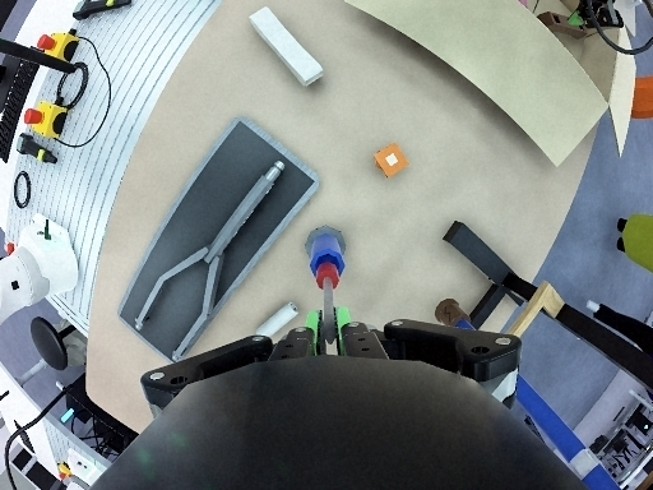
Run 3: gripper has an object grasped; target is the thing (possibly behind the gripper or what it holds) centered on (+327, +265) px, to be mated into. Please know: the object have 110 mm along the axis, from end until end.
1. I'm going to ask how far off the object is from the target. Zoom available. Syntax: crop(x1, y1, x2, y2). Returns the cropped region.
crop(270, 190, 400, 320)
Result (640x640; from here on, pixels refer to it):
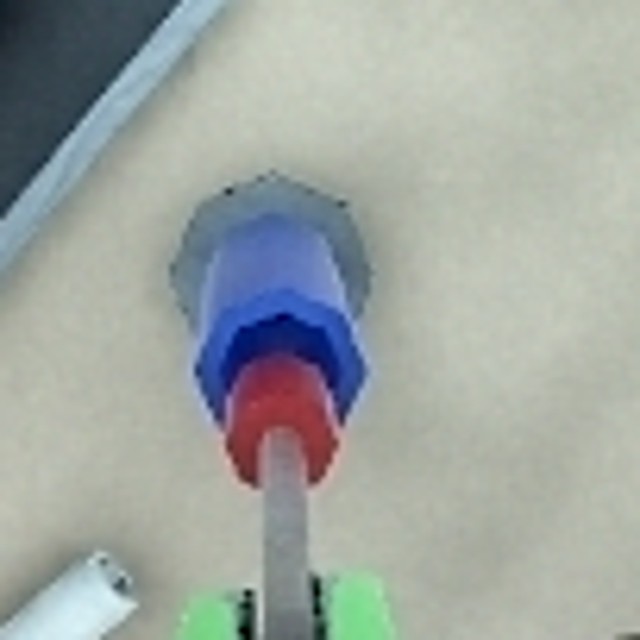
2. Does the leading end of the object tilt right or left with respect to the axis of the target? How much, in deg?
right, 1 degree
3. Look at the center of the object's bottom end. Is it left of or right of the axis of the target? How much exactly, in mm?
left, 0.6 mm
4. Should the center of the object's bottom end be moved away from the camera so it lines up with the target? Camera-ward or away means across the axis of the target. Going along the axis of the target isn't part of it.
no
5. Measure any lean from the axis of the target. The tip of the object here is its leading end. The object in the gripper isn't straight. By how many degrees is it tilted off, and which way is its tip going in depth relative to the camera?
2°, tip toward the camera
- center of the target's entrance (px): (280, 372)
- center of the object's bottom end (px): (279, 402)
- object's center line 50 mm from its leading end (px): (284, 519)
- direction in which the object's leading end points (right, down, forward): [-0.01, -0.26, 0.97]
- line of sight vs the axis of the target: 17 degrees
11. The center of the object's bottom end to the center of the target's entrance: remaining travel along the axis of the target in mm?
Can't tell exactly from this far: about 0 to 24 mm. A closer look would settle it.
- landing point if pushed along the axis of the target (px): (279, 394)
